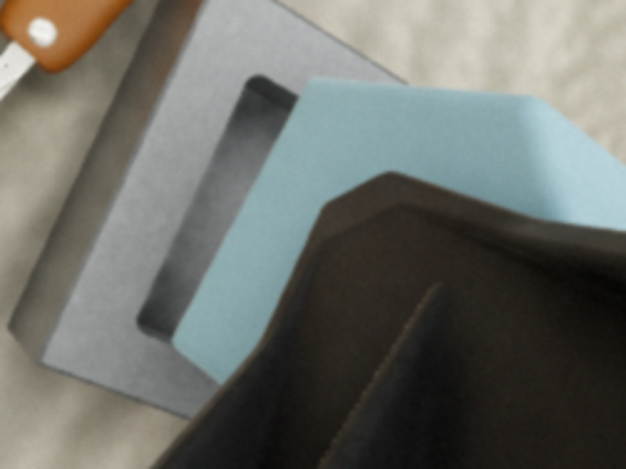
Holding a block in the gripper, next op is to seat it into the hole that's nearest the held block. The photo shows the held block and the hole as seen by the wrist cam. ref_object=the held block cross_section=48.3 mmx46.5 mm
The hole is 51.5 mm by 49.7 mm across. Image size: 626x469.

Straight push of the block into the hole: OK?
Not yet. Swing the block's rear end 3° toward the top of the picture and 4° toward the viewer, pivoting on its leading end. Roll it 3° anticlockwise, as seen from its rear end. Shift the block 3 mm away from the viewer. Then guide it straight in.
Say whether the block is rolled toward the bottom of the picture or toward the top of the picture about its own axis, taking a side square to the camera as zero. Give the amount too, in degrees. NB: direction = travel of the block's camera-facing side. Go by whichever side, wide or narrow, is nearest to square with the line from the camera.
up, 6°
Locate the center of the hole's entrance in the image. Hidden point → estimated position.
(305, 253)
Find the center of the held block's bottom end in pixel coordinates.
(347, 269)
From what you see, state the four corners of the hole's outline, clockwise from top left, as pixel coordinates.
(252, 69), (456, 188), (352, 418), (131, 328)
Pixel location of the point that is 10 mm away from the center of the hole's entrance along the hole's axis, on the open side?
(327, 260)
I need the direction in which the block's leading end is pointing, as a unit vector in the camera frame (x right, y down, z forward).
[-0.49, -0.23, 0.84]
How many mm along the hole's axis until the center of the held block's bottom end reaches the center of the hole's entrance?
24 mm
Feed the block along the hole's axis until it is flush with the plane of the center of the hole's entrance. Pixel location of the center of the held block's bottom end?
(289, 251)
